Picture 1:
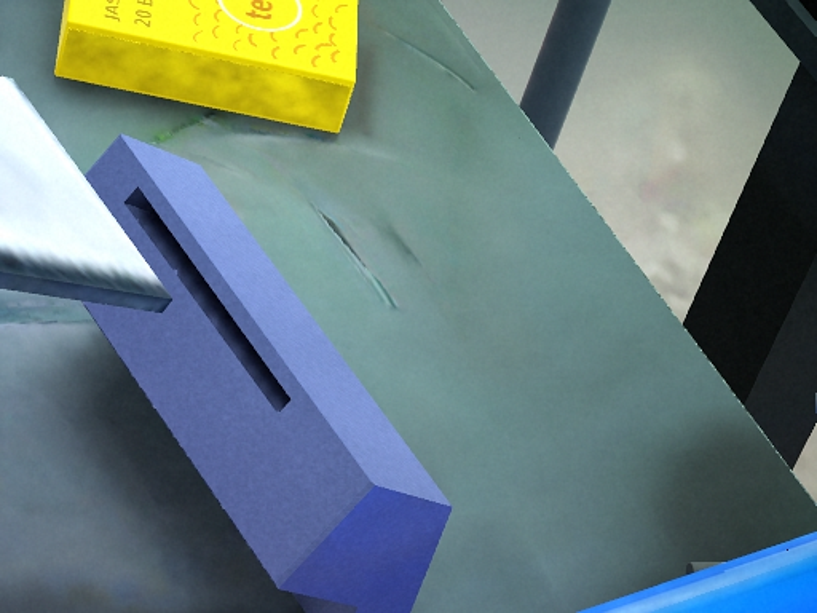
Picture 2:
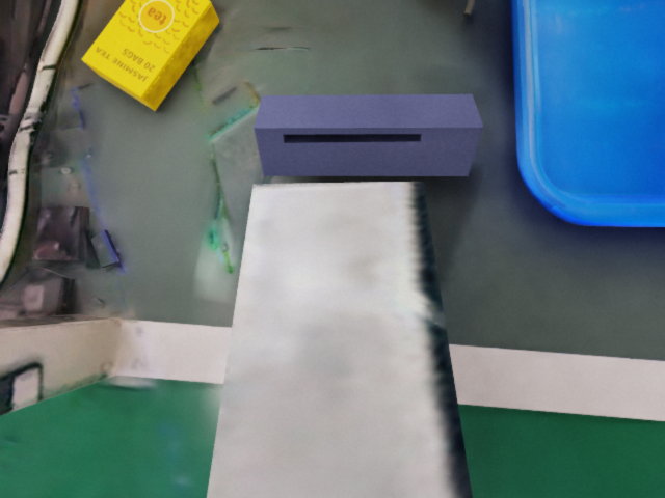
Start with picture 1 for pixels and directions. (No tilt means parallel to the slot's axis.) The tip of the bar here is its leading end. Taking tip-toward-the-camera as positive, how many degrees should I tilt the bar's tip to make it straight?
-2 degrees
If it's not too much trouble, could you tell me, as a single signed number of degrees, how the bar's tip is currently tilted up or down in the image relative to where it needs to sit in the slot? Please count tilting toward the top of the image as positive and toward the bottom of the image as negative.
+7°
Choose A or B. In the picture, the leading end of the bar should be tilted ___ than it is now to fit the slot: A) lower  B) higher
A
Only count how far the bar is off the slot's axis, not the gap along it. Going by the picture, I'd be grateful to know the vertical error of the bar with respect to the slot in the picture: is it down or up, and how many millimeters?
Up, 14 mm
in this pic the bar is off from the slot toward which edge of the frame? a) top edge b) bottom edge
a
